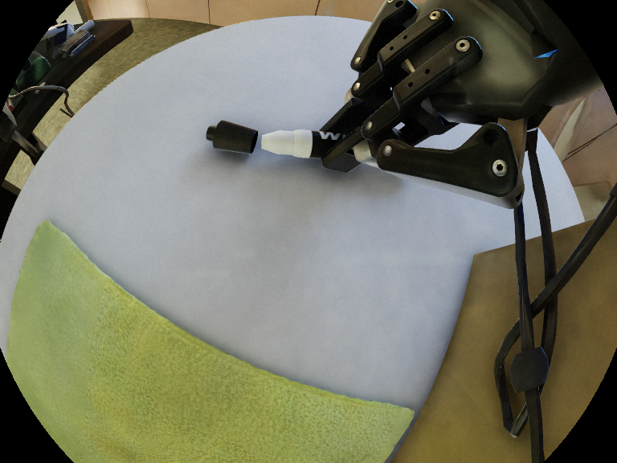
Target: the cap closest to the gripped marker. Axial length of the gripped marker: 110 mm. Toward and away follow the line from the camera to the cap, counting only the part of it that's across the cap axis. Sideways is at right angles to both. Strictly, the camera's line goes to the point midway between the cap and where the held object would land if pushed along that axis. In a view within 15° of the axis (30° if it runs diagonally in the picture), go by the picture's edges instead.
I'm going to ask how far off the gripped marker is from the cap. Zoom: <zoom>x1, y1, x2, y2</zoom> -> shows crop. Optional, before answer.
<zoom>230, 90, 350, 210</zoom>
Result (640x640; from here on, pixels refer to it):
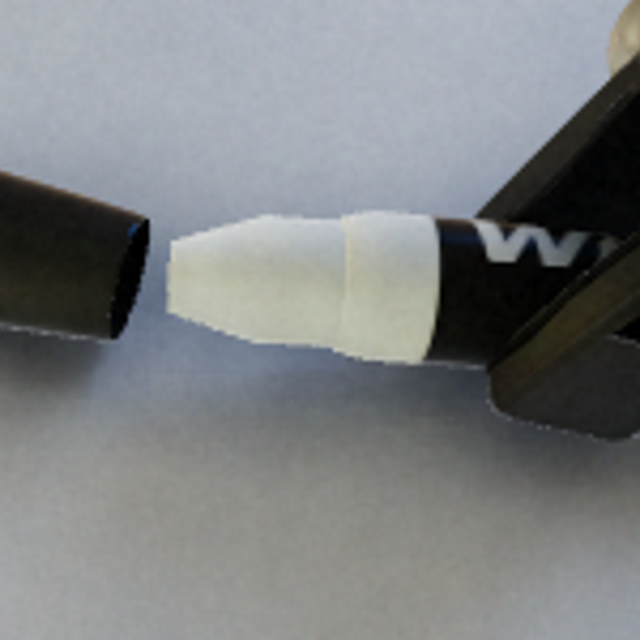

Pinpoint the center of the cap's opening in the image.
(127, 279)

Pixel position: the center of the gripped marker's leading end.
(169, 276)

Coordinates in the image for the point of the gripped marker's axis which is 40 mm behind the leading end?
(516, 298)

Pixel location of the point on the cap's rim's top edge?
(144, 217)

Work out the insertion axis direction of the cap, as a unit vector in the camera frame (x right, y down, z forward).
[-0.96, -0.25, -0.15]

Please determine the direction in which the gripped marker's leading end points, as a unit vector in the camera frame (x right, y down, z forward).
[-0.97, 0.01, -0.23]

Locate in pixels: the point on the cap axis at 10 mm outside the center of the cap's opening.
(210, 299)

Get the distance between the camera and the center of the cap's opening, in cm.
14.3 cm

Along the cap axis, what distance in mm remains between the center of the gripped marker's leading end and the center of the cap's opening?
5.3 mm

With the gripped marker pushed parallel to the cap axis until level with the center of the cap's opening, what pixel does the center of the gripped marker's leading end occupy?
(124, 265)

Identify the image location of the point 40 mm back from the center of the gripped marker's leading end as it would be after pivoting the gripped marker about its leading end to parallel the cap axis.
(514, 374)

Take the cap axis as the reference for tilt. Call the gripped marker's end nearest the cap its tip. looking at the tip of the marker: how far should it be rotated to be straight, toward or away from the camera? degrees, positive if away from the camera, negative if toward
+10°

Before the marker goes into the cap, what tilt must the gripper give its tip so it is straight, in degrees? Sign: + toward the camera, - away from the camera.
-10°

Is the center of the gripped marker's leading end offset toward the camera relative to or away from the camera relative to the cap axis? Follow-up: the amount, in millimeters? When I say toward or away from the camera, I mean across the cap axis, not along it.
Can't tell exactly from this view: somewhere between 11.0 mm toward and 1.0 mm away. I'd look again from closer, or from another side.
